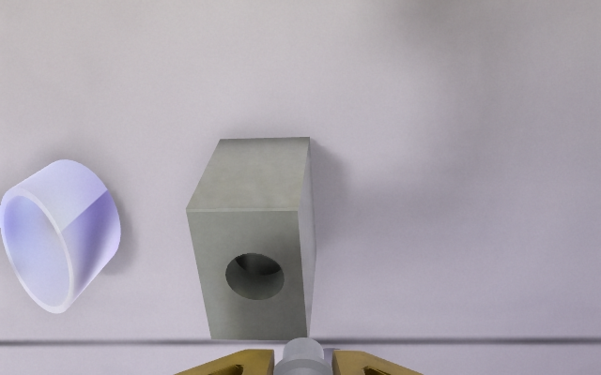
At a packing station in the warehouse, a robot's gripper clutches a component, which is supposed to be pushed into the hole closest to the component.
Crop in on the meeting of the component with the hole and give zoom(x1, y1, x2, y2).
zoom(180, 85, 470, 375)
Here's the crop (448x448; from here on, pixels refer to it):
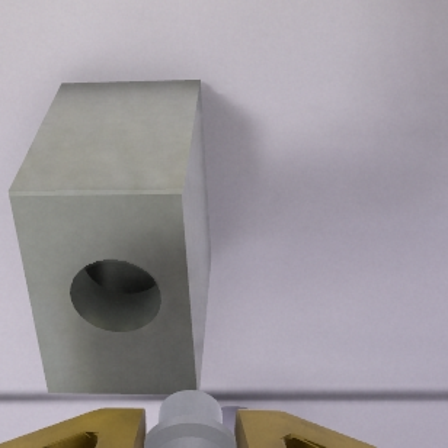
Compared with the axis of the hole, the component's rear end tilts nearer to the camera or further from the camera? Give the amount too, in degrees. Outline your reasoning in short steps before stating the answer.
If it were straight, the component would be seen about 47° from end-on
It's seen about 43° from end-on
Its rear end leans 47 - 43 = 4° nearer to the camera, so its leading end points further from the camera
Answer: nearer, 4°
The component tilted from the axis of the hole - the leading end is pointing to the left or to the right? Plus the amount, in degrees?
left, 3°
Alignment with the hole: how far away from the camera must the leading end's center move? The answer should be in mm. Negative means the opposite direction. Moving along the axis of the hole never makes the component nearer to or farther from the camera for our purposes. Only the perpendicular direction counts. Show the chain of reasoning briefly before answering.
Leading end at (190, 414), hole at (115, 296)
Gap along the axis ≈ 13.1 mm
Pushed straight in, it lands at (197, 338)
Its miss has a component of 27.8 px further from the camera
Scale that way ≈ 5.94 px/mm
Offset = 27.8 / 5.94 = 4.7 mm
Answer: -4.7
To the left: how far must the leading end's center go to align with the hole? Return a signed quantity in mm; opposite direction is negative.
+11.4
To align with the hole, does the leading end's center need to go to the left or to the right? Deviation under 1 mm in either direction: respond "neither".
left
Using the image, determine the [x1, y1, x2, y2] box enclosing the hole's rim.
[69, 259, 161, 331]
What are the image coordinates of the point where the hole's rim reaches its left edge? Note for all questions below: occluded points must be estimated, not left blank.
(69, 289)
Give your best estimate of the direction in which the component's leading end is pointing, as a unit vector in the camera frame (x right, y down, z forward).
[0.01, -0.44, 0.90]
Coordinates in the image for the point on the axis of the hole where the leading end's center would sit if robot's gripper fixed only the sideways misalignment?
(98, 369)
